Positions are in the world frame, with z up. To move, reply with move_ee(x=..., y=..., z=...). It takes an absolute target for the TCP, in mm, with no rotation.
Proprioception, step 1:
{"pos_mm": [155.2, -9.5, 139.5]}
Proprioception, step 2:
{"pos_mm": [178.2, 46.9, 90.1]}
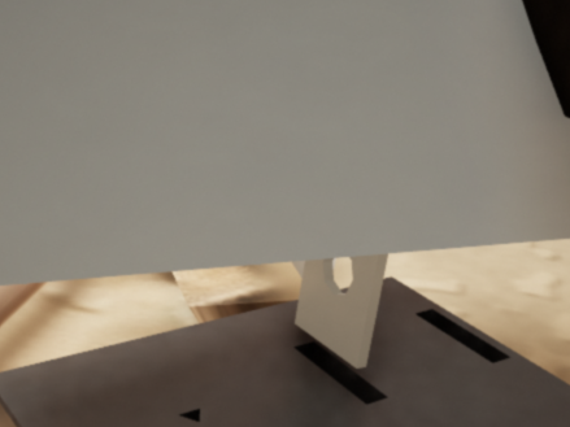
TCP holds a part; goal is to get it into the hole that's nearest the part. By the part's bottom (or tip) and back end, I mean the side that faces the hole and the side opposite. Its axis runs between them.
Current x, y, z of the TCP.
[178.2, 46.9, 90.1]

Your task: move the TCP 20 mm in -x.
move_ee(x=158.2, y=46.9, z=90.1)

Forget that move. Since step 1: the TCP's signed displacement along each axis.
[23.0, 56.4, -49.4]
